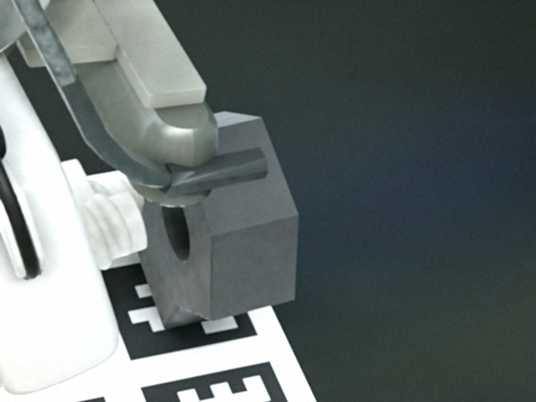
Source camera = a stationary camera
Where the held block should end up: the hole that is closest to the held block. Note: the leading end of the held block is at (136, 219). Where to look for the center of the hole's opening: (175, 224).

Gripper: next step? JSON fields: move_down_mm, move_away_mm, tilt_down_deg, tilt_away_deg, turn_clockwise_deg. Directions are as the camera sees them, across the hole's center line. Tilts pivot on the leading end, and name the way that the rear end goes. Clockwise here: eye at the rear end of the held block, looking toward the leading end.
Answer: {"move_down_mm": 4.5, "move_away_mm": 0.2, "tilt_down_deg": -4, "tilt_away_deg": -4, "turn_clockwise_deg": 0}
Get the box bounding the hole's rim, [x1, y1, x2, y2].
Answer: [161, 186, 190, 262]
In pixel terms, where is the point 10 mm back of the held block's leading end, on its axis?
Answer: (108, 228)
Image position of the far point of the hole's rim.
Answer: (164, 226)
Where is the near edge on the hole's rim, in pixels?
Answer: (186, 221)
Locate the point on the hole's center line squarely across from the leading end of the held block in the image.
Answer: (139, 233)
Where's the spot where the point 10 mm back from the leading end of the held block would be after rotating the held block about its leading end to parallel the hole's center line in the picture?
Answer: (108, 226)
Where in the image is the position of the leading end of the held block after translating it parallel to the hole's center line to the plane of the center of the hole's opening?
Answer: (172, 211)
